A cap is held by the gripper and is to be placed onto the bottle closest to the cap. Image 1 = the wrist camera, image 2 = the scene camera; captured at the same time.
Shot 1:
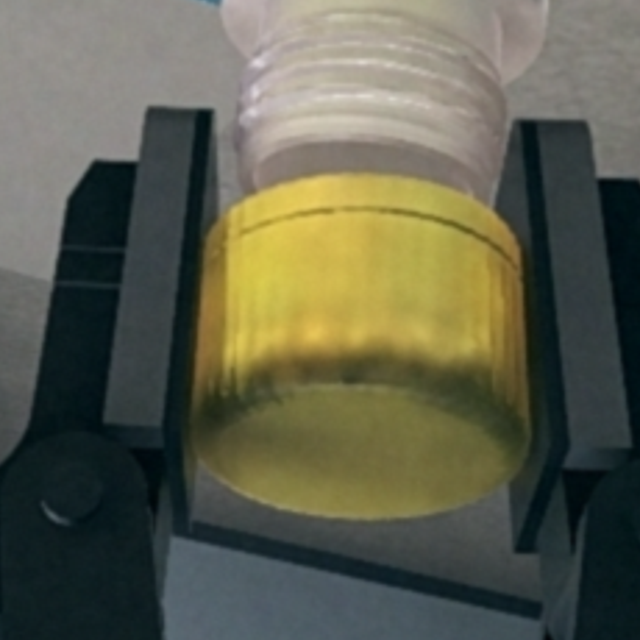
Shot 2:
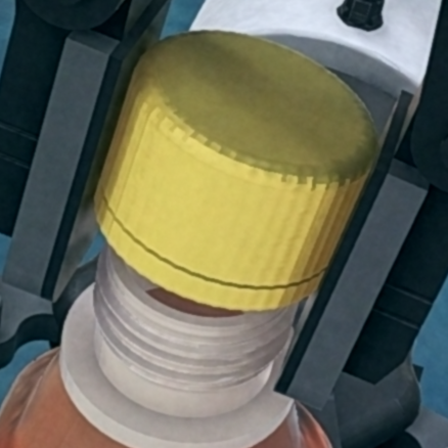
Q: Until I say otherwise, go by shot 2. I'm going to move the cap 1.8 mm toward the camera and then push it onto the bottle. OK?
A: Not yet. That move goes the wrong way. Tilt the cap's back end 6° left and 8° toward the camera, pivoting on its leading end. Shift the cap 1.8 mm away from the camera. Then push it straight on.
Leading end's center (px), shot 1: (359,258)
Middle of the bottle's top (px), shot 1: (361,191)
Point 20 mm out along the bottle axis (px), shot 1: (339,385)
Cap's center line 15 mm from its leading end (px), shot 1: (358,397)
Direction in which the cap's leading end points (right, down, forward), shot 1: [0.07, -0.83, 0.55]
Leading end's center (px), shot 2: (212,231)
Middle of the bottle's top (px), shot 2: (205,255)
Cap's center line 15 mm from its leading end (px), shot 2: (247,138)
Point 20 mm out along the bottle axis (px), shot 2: (230,143)
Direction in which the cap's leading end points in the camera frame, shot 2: [-0.38, 0.72, 0.58]
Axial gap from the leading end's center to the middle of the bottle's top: 6.4 mm
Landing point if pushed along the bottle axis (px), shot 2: (205,266)
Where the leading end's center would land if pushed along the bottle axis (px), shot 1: (366,199)
